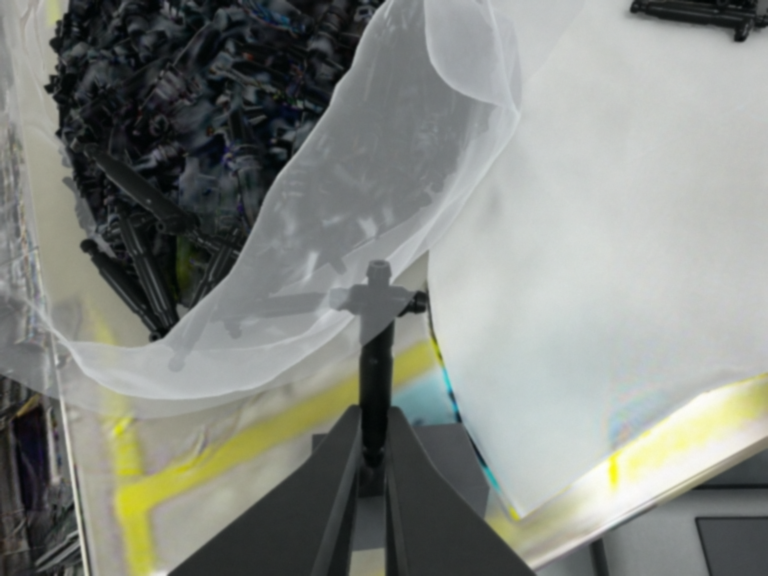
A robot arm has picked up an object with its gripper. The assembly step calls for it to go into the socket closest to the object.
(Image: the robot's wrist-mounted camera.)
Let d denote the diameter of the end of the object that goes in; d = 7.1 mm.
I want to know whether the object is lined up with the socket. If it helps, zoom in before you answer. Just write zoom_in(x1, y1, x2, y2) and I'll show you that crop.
zoom_in(250, 340, 430, 520)
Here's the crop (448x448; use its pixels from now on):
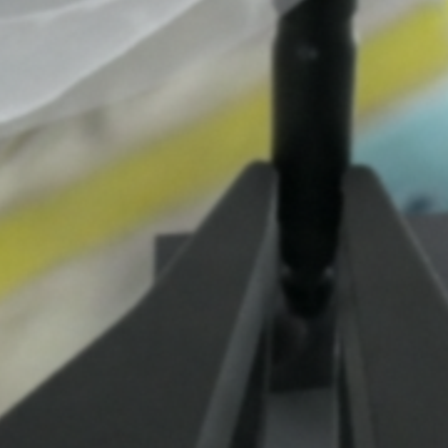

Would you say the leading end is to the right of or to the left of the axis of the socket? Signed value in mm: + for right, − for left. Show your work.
Leading end at (306, 305), socket at (263, 330)
Gap along the axis ≈ 1.7 mm
Pushed straight in, it lands at (306, 316)
Its miss has a component of 43.4 px right
Scale that way ≈ 9.23 px/mm
Offset = 43.4 / 9.23 = 4.7 mm
So: +4.7

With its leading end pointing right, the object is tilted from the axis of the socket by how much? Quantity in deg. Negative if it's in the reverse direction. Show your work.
Leading end at (306, 305)
30 mm back along its center line: (313, 78)
If it were straight, that would be at (310, 77)
The difference has a component of 3.2 px right
At about 10.33 px/mm, that's 3.2 / 10.33 = 0.3 mm
Its rear end leans asin(0.3 / 30) = 1° that way, so its leading end points left
So: -1

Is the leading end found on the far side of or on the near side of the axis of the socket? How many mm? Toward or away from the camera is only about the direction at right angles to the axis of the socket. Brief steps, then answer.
Leading end at (306, 305), socket at (263, 330)
Gap along the axis ≈ 1.7 mm
Pushed straight in, it lands at (306, 316)
Its miss has a component of 13.0 px to the far side
Scale that way ≈ 7.43 px/mm
Offset = 13.0 / 7.43 = 1.7 mm
So: 1.7 mm to the far side

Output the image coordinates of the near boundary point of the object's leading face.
(307, 327)

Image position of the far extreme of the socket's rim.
(263, 297)

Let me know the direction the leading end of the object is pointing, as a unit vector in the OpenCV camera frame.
[-0.03, 0.91, 0.42]
